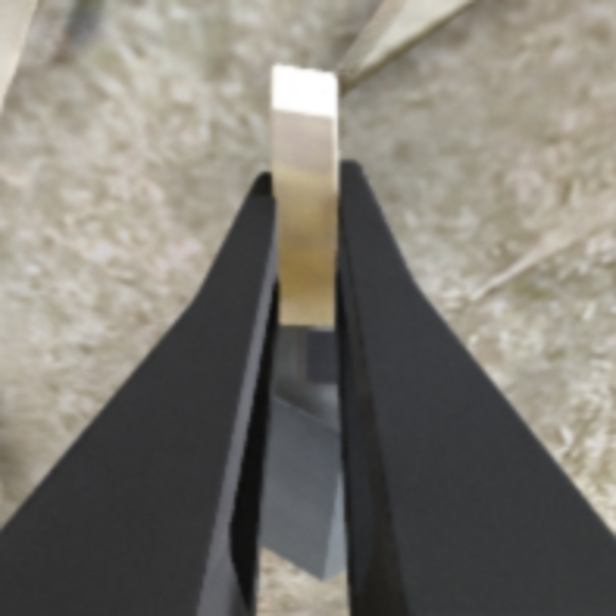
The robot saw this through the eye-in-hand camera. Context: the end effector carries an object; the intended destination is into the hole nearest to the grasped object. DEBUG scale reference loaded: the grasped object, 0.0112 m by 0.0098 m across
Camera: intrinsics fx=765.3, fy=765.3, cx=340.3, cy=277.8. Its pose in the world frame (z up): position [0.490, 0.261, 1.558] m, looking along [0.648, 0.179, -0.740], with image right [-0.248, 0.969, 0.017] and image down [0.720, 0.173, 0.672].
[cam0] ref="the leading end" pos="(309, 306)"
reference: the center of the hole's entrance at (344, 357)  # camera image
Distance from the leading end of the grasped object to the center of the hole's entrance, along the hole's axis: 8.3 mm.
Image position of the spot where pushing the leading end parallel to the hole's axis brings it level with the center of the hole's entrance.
(306, 338)
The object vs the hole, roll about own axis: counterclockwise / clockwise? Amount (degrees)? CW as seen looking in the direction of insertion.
0 deg
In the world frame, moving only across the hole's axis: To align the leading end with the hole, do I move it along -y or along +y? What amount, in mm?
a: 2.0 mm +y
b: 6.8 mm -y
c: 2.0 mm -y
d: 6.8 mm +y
d
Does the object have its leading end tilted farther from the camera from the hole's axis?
yes
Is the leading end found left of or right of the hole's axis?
left
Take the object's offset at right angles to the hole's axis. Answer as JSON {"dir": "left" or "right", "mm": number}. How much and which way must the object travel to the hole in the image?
{"dir": "right", "mm": 7.3}
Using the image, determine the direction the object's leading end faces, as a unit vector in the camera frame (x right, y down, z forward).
[-0.02, 0.65, 0.76]
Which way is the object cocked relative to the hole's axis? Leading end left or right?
right
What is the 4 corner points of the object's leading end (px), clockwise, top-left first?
(279, 285), (340, 285), (340, 328), (276, 328)
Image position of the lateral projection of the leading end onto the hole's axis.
(348, 325)
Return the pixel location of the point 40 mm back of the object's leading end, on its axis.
(305, 126)
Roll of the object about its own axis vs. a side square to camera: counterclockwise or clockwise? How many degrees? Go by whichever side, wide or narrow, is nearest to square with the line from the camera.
clockwise, 2 deg
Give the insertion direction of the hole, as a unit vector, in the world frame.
[0.99, 0.16, 0.00]
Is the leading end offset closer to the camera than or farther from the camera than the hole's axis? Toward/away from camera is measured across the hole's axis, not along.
farther
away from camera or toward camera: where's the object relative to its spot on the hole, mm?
away from camera, 3.8 mm
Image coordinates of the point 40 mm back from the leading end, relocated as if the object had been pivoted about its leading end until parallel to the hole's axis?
(326, 107)
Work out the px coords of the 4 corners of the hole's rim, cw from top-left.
(306, 330), (380, 334), (384, 386), (304, 382)
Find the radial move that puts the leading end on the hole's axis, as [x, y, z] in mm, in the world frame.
[-1.1, 6.8, 4.4]
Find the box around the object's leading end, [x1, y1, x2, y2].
[276, 285, 340, 328]
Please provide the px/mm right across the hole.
5.5
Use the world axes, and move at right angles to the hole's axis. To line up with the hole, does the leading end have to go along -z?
no
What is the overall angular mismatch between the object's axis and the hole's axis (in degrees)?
8 deg
